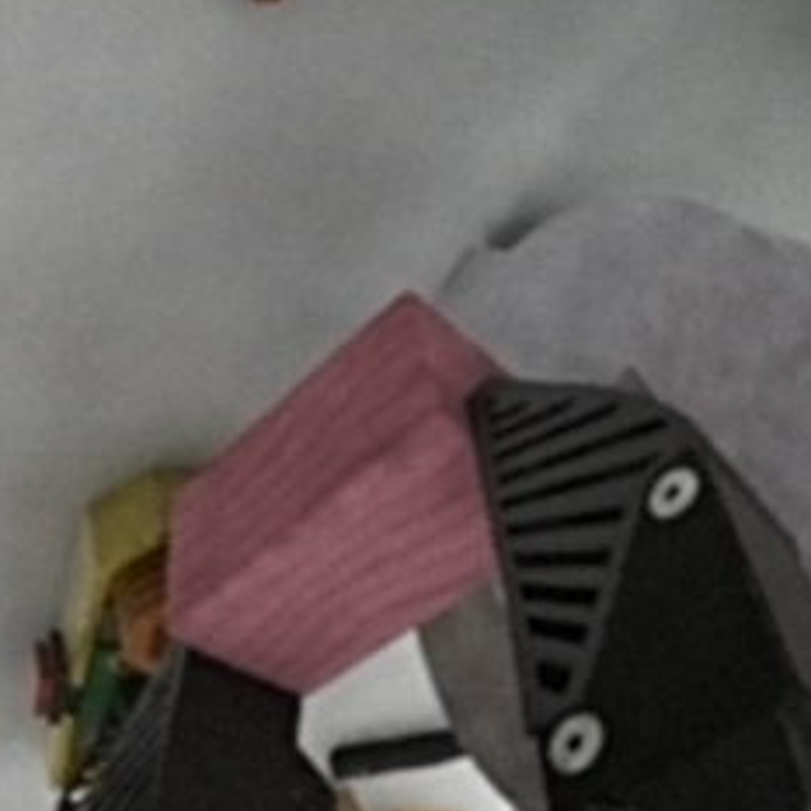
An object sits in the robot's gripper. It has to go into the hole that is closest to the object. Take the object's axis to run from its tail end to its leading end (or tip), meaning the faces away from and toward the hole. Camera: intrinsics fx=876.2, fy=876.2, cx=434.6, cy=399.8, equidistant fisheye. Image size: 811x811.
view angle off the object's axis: 51 degrees
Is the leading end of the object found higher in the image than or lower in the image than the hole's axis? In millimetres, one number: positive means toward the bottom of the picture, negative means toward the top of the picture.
2.6
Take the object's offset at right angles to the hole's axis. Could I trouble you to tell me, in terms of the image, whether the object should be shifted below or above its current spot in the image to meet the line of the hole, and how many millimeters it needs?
Above, 2.6 mm
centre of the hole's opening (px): [584, 530]
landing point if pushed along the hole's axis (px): [579, 543]
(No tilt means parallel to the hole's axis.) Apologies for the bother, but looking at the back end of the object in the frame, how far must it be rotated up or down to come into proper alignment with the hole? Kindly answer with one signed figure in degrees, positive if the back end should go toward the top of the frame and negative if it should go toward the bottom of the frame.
-25°
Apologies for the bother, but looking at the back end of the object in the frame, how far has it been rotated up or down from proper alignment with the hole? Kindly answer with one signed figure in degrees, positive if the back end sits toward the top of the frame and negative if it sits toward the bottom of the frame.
+25°
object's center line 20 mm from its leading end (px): [340, 500]
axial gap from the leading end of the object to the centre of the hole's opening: 40.9 mm
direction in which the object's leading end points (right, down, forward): [0.66, 0.51, 0.56]
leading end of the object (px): [419, 548]
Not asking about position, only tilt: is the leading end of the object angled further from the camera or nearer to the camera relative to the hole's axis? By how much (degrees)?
10 degrees further
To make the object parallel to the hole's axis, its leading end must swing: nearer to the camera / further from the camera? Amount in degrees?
10 degrees nearer
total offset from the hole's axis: 3.0 mm
